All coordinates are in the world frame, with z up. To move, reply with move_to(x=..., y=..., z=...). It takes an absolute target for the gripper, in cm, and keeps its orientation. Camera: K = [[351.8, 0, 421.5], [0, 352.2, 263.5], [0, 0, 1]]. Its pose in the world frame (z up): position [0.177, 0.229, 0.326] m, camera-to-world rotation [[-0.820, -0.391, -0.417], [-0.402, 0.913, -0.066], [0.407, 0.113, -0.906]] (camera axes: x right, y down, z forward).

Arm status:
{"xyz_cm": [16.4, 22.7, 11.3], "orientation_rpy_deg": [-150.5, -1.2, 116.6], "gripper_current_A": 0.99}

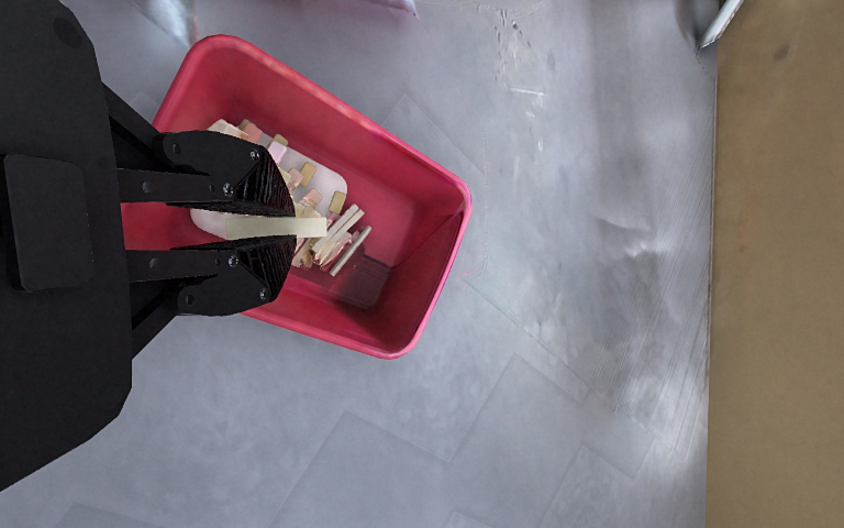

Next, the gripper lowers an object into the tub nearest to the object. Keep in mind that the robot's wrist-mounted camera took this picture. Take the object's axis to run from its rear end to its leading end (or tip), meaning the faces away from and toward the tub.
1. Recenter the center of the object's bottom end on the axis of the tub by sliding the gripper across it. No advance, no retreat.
move_to(x=14.3, y=21.2, z=11.3)

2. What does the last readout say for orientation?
[-150.5, -1.2, 116.6]
